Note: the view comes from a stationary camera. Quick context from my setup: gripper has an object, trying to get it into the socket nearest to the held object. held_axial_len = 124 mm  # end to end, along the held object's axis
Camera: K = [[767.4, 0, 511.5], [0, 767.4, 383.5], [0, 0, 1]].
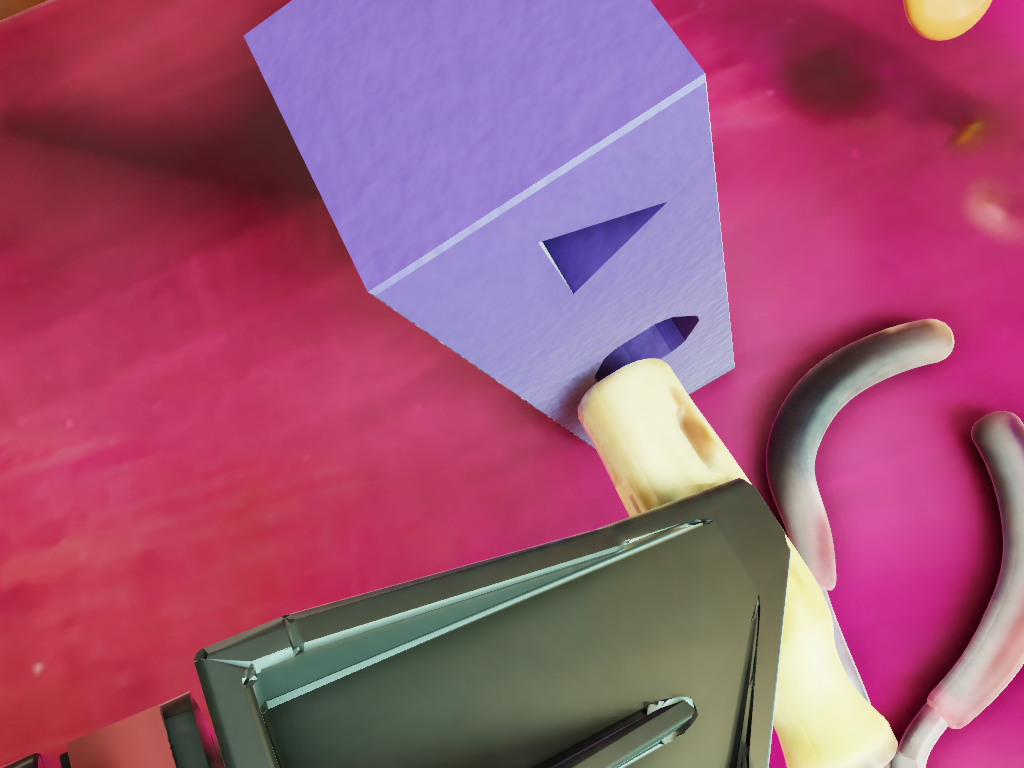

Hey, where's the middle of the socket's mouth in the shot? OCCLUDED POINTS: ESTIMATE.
(646, 349)

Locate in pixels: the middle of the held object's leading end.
(618, 383)

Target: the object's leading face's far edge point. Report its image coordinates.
(625, 392)

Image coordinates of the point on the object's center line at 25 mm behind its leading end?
(696, 512)

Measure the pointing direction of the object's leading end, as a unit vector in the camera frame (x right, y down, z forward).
[-0.46, -0.83, 0.32]

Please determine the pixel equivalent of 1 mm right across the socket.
5.8

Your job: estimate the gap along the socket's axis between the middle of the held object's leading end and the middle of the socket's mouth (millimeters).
3.4

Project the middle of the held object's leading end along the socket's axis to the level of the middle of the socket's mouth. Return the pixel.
(608, 366)

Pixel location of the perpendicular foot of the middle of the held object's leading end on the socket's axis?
(656, 365)

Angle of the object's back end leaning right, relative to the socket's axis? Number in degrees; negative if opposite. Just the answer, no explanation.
0.5

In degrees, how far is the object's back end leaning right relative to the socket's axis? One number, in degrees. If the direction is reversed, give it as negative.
0.5

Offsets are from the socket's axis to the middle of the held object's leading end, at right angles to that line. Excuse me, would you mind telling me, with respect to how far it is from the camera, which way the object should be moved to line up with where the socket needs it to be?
Farther from the camera

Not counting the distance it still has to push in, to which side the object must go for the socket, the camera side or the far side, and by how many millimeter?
To the far side, 2.9 mm.
